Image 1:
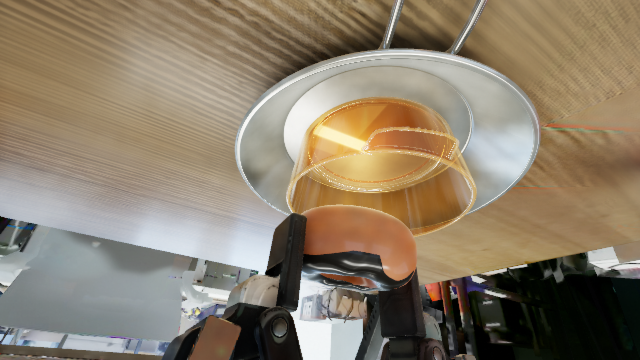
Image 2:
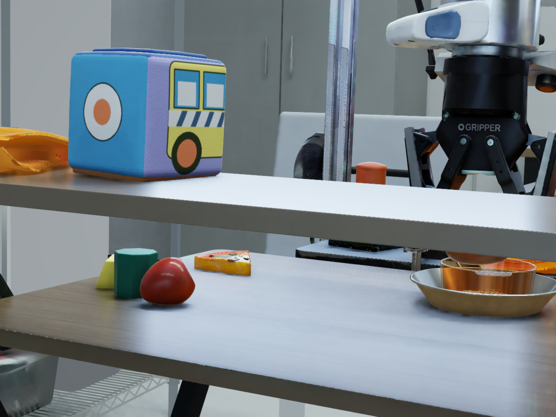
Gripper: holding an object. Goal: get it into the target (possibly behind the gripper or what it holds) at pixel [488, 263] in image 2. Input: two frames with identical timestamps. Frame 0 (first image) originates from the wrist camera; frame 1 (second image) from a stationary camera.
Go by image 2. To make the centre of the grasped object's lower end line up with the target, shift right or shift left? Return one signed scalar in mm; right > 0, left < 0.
10
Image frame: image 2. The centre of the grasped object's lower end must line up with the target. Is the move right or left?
Right
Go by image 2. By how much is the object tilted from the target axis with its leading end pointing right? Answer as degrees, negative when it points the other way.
1
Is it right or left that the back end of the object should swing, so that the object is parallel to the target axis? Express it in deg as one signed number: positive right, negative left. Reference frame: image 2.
1
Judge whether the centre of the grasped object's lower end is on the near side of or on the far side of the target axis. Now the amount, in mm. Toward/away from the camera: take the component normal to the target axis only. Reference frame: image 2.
Near side, 8 mm
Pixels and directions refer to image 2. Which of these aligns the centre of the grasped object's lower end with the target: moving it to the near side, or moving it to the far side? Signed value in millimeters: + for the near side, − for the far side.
-8
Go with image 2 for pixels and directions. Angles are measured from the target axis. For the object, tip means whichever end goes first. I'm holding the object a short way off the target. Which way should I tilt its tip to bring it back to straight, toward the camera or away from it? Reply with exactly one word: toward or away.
toward
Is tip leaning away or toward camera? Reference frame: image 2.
away
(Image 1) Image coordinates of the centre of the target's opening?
[375, 207]
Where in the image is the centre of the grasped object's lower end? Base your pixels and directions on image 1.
[350, 221]
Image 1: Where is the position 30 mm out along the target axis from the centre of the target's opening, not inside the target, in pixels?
[378, 272]
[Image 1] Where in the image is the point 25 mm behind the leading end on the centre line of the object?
[346, 274]
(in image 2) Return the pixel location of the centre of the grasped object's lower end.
[477, 259]
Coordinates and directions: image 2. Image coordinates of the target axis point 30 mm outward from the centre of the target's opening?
[489, 230]
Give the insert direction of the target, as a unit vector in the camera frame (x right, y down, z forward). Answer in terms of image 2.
[-0.03, 0.99, 0.12]
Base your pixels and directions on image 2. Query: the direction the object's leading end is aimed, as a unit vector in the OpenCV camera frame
[0.02, 0.97, 0.23]
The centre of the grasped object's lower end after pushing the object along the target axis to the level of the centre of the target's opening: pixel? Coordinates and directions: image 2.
[476, 264]
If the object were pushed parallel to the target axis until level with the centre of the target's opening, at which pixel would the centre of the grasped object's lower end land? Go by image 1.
[350, 211]
